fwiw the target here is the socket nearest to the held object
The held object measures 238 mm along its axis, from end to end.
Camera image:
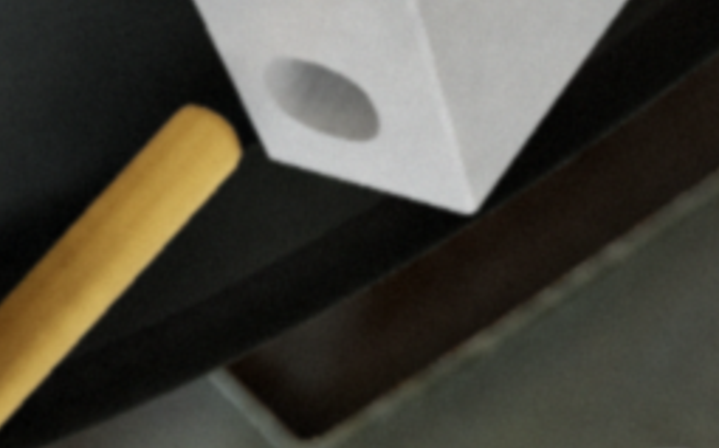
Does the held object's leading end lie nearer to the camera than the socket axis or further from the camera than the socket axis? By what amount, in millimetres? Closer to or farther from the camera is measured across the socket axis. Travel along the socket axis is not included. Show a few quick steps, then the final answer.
Leading end at (216, 128), socket at (320, 100)
Gap along the axis ≈ 3.5 mm
Pushed straight in, it lands at (239, 94)
Its miss has a component of 36.7 px further from the camera
Scale that way ≈ 5.36 px/mm
Offset = 36.7 / 5.36 = 6.8 mm
So: 6.8 mm further

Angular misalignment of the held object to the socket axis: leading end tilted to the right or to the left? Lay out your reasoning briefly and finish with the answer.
Leading end at (216, 128)
10 mm back along its center line: (137, 214)
If it were straight, that would be at (151, 225)
The difference has a component of 16.6 px to the left
At about 11.04 px/mm, that's 16.6 / 11.04 = 1.5 mm
Its rear end leans asin(1.5 / 10) = 9° that way, so its leading end points to the right
So: right

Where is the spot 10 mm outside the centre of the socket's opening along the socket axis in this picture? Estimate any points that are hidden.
(248, 204)

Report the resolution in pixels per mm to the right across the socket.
12.0

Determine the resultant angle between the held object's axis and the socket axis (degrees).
9
